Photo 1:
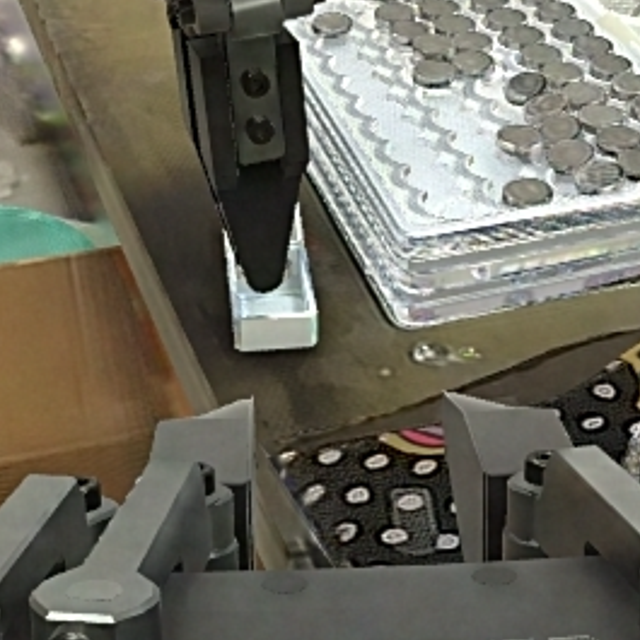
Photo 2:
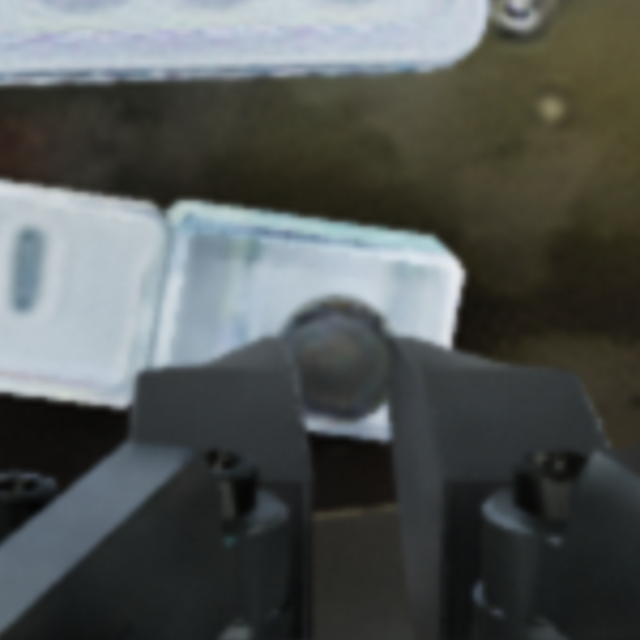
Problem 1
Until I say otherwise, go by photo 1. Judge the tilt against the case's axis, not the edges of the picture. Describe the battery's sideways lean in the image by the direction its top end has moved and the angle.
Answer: Left, 6°
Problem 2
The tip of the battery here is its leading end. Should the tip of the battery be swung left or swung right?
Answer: It should be swung left.
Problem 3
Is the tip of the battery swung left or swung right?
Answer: It's swung right.
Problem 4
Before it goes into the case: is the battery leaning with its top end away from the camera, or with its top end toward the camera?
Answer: away
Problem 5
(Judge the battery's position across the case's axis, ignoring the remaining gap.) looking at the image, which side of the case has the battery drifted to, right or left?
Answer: left
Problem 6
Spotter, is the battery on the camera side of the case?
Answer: Yes
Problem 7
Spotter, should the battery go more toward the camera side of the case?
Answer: No
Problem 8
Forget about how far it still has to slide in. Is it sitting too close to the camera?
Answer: Yes
